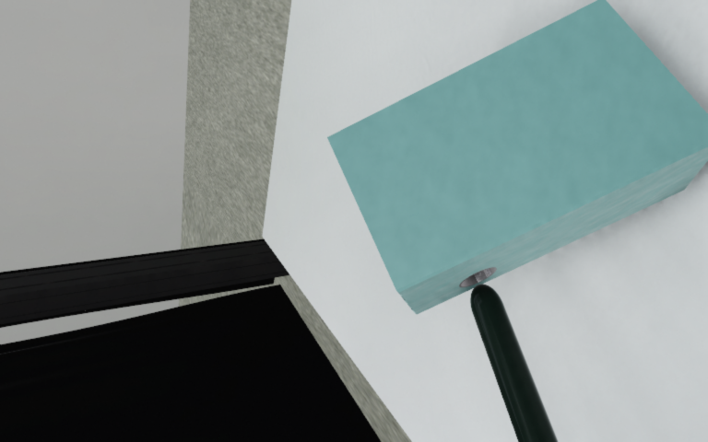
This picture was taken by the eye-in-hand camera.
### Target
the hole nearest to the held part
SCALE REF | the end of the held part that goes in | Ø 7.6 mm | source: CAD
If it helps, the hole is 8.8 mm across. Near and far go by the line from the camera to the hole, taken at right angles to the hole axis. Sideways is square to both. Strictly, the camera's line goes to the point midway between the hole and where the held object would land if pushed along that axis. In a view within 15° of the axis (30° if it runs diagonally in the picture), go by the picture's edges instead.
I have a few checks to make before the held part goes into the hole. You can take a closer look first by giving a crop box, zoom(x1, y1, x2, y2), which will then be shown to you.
zoom(400, 250, 560, 410)
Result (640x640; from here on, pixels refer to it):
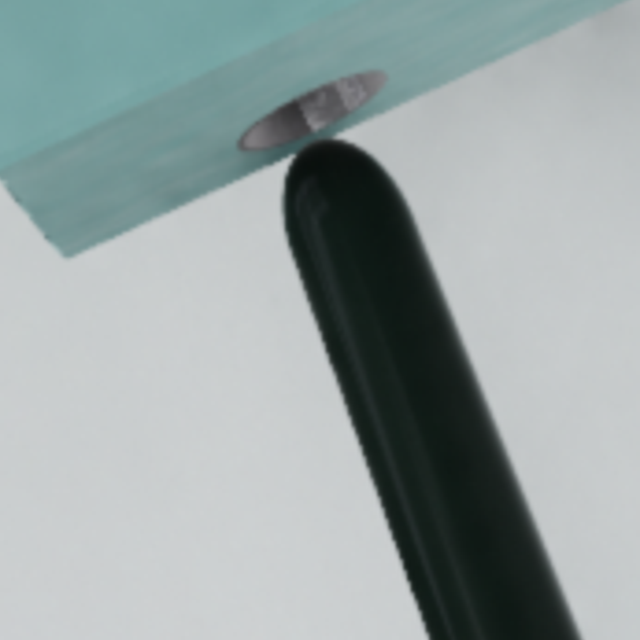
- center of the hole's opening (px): (312, 112)
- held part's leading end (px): (317, 143)
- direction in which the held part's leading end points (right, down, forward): [-0.19, -0.79, 0.58]
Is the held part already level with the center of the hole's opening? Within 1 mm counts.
yes
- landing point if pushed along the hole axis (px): (312, 134)
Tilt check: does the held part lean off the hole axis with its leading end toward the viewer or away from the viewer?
away
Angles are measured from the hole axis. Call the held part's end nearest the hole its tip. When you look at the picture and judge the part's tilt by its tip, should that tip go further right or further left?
The tip should go further left.
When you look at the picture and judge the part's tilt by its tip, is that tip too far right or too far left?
The tip is too far right.
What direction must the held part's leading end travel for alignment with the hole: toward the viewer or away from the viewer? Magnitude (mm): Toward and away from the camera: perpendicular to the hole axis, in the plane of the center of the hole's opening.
toward, 5.0 mm
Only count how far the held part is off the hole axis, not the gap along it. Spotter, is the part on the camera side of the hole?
No
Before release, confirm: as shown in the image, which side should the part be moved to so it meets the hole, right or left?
Right
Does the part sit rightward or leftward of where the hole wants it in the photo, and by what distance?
Leftward, 0.6 mm
